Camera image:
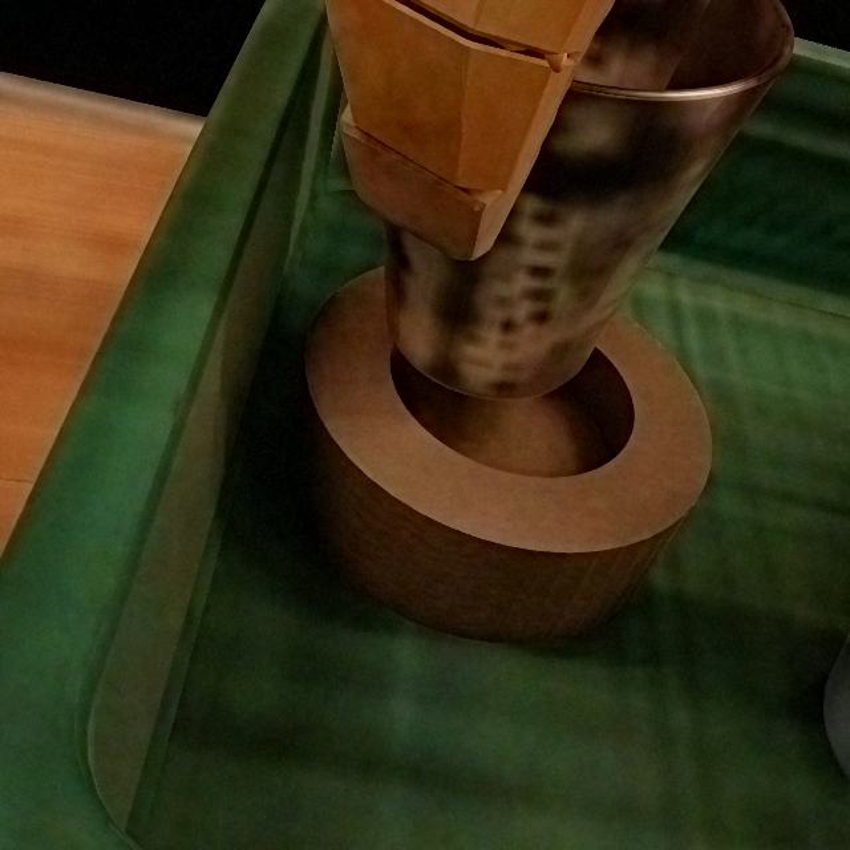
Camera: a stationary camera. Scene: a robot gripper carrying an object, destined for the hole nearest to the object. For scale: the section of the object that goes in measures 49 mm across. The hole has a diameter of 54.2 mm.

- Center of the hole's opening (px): (514, 382)
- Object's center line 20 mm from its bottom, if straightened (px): (513, 256)
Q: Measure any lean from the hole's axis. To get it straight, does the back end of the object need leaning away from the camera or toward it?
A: Away from the camera
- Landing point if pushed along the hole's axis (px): (481, 344)
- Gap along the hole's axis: 0.0039 m
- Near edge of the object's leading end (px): (460, 397)
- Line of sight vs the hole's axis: 51°
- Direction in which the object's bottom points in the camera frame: [-0.15, 0.67, 0.73]
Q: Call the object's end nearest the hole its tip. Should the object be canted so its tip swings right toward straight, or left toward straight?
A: Left
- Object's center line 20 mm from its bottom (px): (505, 258)
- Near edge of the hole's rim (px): (485, 465)
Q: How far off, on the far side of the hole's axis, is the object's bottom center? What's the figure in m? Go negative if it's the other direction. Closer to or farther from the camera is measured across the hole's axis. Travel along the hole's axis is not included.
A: 0.0085
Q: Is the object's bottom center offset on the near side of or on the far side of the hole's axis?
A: Far side
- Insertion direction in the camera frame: [-0.23, 0.70, 0.68]
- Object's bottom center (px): (486, 330)
